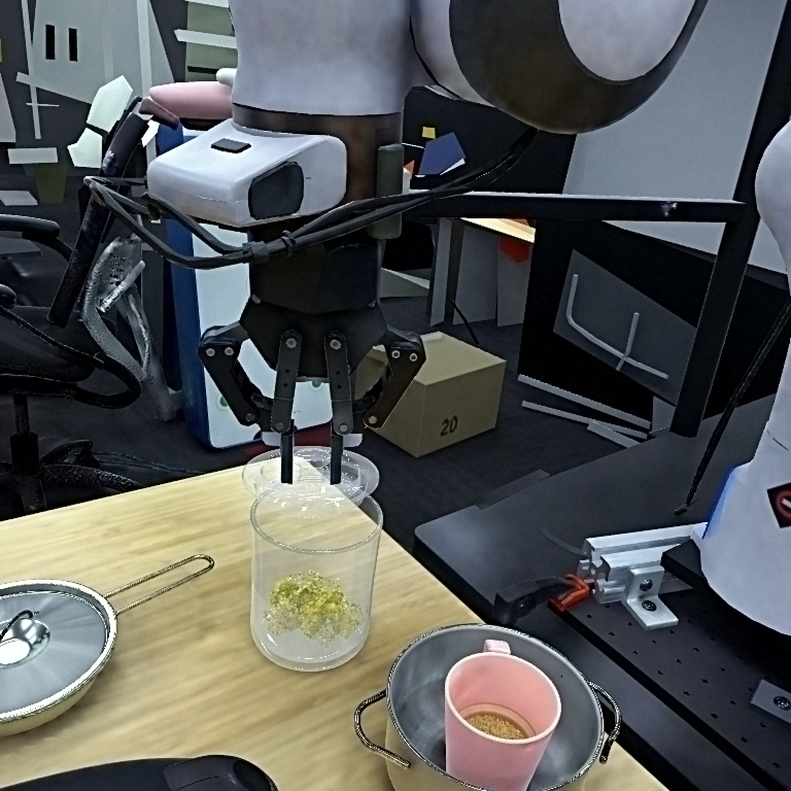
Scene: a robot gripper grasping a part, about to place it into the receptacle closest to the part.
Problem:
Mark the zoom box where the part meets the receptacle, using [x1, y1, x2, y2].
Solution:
[220, 360, 470, 610]
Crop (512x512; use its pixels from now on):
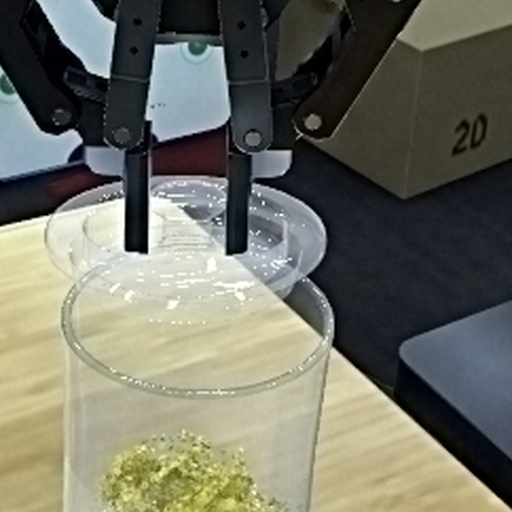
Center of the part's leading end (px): (185, 276)
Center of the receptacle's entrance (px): (199, 312)
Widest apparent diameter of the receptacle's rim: 255 px
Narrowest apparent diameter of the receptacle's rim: 141 px
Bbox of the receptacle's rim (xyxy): [69, 246, 325, 388]
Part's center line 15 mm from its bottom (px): (186, 232)
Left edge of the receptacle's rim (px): (70, 306)
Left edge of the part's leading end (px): (73, 273)
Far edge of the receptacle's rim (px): (202, 246)
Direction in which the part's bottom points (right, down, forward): [-0.06, 0.96, 0.28]
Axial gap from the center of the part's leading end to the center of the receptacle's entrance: 7.7 mm
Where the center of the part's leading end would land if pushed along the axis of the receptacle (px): (184, 296)
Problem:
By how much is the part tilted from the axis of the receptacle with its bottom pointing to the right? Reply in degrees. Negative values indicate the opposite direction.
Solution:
1.7
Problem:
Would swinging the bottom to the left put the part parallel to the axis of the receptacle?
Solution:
Yes
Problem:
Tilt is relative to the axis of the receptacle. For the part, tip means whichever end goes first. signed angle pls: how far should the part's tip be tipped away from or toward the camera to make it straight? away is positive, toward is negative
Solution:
+7.8°
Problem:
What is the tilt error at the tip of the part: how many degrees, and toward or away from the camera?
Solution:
7.8° toward the camera
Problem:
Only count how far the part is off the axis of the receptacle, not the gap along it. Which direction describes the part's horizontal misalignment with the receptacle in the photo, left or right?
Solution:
Left
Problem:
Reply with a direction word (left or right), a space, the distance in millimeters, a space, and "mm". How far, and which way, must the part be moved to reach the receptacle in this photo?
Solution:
right 5.0 mm
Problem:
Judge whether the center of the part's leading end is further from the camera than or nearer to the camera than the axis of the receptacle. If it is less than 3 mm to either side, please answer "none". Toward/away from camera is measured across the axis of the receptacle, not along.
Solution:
Further
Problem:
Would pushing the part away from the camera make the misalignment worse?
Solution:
Yes
